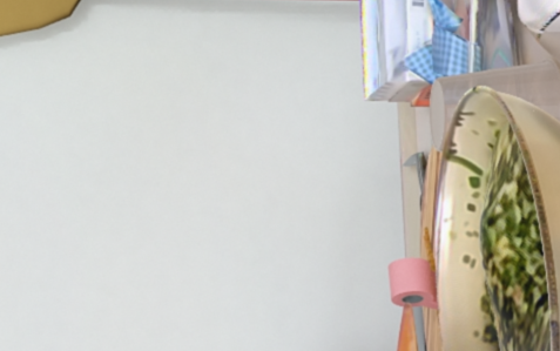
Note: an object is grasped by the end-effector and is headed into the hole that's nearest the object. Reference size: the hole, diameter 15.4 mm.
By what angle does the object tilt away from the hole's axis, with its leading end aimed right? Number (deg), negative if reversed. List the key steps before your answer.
Leading end at x=407, y=303
20 mm back along its center line: x=407, y=327
If it were straight, that would be at x=410, y=327
The difference has a component of 3.0 px left
At about 1.3 px/mm, that's 3.0 / 1.3 = 2.3 mm
Its rear end leans asin(2.3 / 20) = 7° that way, so its leading end points right
=> +7
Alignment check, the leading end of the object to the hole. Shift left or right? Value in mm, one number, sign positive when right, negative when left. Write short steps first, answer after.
Leading end at x=407, y=303, hole at x=412, y=299
Gap along the axis ≈ 3.1 mm
Pushed straight in, it lands at x=407, y=299
Its miss has a component of 5.0 px left
Scale that way ≈ 1.28 px/mm
Offset = 5.0 / 1.28 = 3.9 mm
=> +3.9
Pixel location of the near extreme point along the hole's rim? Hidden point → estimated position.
x=412, y=295
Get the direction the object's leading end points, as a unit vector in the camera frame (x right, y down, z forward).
[0.11, -0.84, 0.53]
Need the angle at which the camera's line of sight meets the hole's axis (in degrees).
68 deg
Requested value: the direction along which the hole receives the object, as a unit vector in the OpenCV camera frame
[0.00, -0.83, 0.55]
